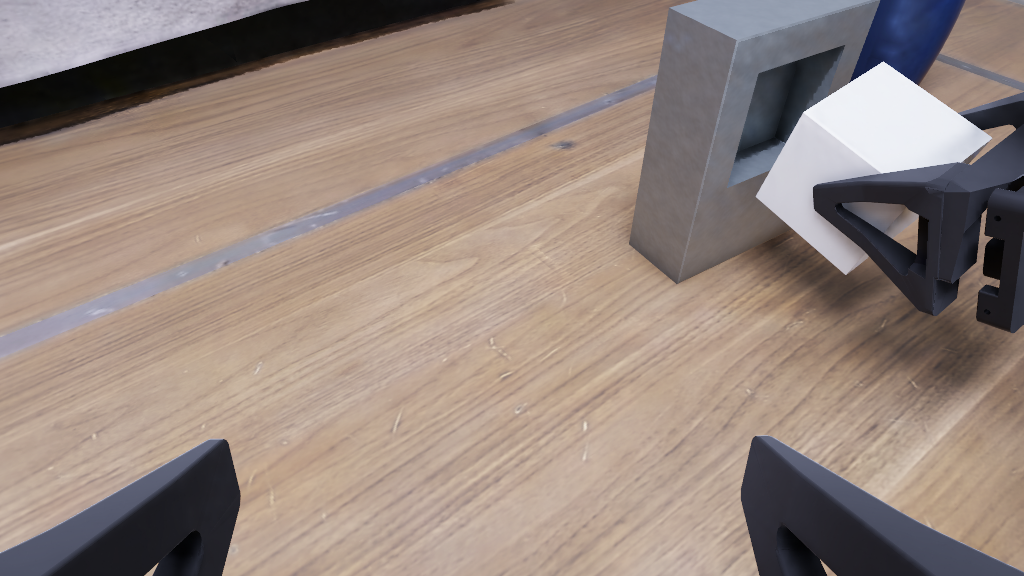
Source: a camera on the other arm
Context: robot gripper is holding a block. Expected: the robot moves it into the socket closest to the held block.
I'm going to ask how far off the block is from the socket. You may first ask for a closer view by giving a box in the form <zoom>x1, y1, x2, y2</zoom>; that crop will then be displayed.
<zoom>610, 0, 890, 280</zoom>
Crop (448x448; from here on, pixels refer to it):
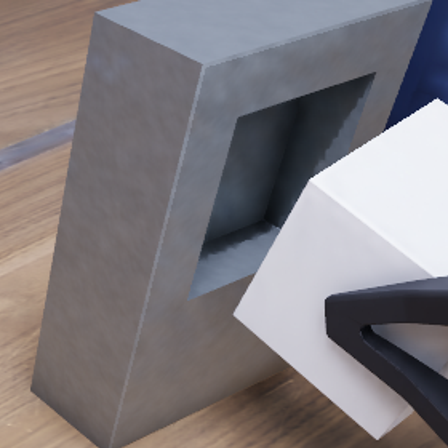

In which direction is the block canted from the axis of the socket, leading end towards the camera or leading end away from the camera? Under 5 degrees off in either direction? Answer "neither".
towards

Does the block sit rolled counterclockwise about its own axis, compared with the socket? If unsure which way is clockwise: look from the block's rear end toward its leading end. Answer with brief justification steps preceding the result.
Across its leading end, its midline runs from (291,275) to (375,137)
Matched to the socket, that would run from (283,280) to (383,132)
So it's rolled about 8° counterclockwise
Answer: yes

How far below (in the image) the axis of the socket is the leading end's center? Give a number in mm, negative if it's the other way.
-1.5

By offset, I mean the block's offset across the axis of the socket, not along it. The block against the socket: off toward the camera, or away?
toward the camera

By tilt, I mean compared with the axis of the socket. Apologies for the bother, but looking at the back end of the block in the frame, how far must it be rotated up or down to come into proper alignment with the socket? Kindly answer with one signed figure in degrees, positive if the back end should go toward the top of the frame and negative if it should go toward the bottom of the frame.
+9°

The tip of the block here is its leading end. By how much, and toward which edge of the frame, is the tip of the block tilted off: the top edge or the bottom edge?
9° toward the top edge
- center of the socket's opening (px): (279,189)
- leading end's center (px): (330,211)
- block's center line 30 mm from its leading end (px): (401,267)
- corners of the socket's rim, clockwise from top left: (237,117), (376,71), (313,248), (186,301)
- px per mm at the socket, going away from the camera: 1.4
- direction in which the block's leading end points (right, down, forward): [-0.60, -0.70, 0.38]
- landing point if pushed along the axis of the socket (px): (275,182)
